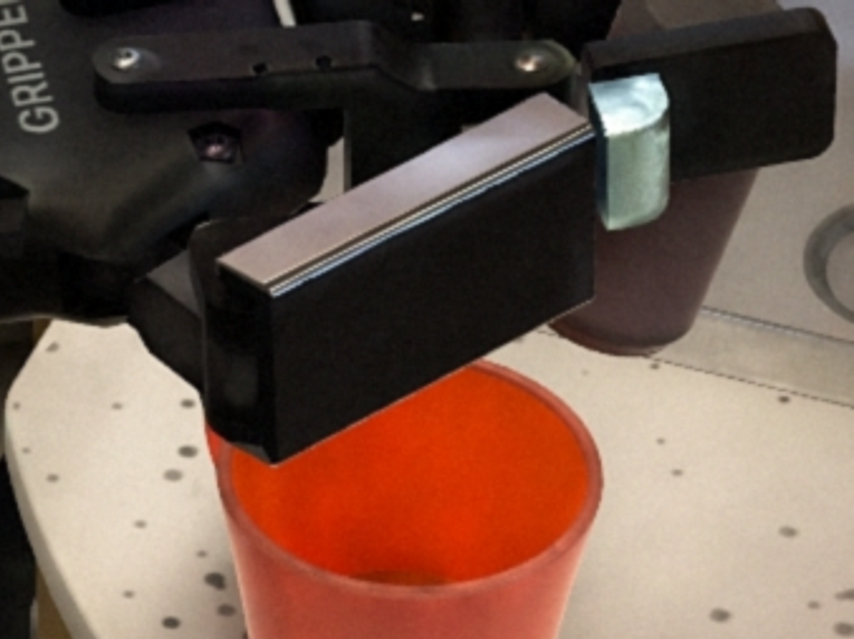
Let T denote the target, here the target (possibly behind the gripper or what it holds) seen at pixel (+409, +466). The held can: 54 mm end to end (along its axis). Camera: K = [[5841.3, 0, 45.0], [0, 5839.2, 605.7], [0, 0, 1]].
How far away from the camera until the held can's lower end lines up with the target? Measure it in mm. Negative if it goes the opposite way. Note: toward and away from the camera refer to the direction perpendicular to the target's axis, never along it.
-12.4
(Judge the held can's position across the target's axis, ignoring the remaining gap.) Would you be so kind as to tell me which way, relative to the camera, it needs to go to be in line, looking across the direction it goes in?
Toward the camera
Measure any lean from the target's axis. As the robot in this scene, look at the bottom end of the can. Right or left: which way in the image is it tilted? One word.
left
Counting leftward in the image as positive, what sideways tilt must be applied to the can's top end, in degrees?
15.1°
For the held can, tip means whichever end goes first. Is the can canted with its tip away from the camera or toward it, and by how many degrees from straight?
Tip toward the camera, 4.2°
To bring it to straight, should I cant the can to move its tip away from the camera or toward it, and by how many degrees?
Tip away from the camera, 4.2°
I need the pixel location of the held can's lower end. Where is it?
(599, 307)
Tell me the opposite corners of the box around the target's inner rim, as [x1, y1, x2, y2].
[231, 354, 587, 583]
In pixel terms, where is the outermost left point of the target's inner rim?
(230, 455)
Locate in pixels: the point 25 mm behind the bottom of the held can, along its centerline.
(654, 174)
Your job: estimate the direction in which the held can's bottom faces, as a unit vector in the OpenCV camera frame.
[-0.27, 0.75, 0.60]
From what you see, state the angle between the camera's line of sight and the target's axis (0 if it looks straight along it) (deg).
50.1
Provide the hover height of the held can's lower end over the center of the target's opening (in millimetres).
22.8
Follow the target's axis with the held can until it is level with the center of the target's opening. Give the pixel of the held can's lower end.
(590, 425)
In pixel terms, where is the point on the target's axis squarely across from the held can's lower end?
(415, 348)
